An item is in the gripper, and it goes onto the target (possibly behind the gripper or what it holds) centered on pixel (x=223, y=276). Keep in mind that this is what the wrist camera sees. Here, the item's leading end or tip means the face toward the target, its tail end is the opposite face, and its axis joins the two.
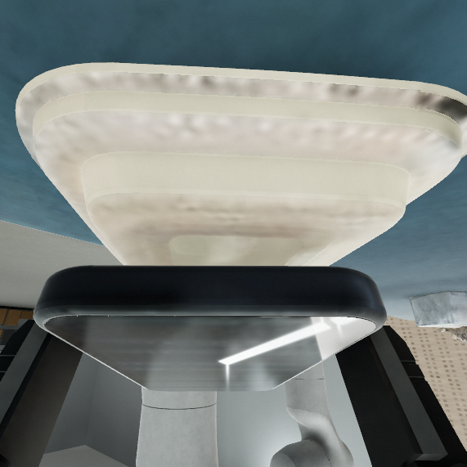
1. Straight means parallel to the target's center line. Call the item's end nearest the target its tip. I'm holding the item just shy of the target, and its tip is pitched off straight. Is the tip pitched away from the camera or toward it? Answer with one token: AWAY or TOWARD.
AWAY
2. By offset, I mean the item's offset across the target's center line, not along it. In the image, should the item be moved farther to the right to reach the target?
Yes
